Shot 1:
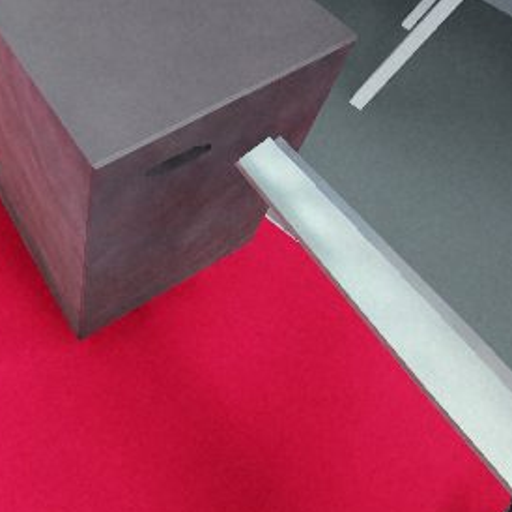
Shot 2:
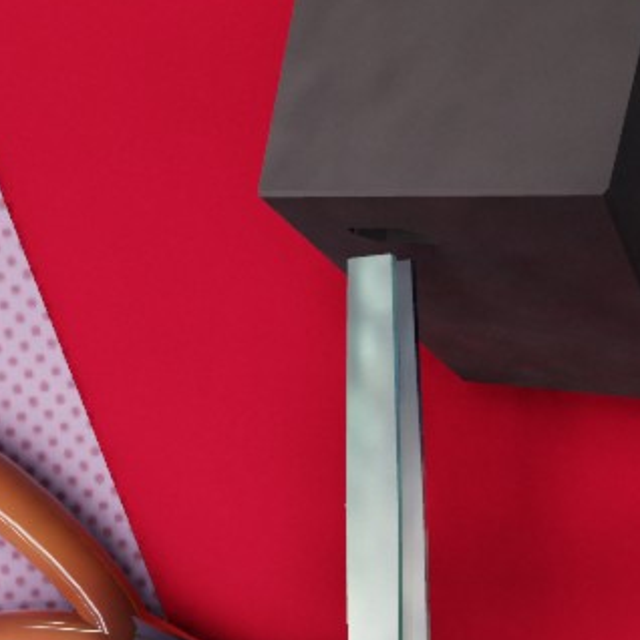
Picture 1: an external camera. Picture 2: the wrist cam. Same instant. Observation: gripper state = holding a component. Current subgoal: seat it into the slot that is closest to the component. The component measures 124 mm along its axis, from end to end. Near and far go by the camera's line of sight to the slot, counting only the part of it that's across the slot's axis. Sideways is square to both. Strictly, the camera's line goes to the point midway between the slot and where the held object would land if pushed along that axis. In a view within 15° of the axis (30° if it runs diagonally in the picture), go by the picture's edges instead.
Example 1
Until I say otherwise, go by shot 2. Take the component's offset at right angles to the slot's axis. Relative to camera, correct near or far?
Far
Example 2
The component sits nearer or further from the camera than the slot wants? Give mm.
Nearer, 9.0 mm.
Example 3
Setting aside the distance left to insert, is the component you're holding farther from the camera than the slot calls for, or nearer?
Nearer
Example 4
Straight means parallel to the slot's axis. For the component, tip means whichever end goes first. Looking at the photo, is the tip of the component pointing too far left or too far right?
It's pointing too far left.
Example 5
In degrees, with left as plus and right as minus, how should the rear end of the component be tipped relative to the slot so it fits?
+13.9°
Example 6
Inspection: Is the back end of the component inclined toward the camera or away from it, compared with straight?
The back end is inclined 7.3° away from the camera.
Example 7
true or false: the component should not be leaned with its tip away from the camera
false
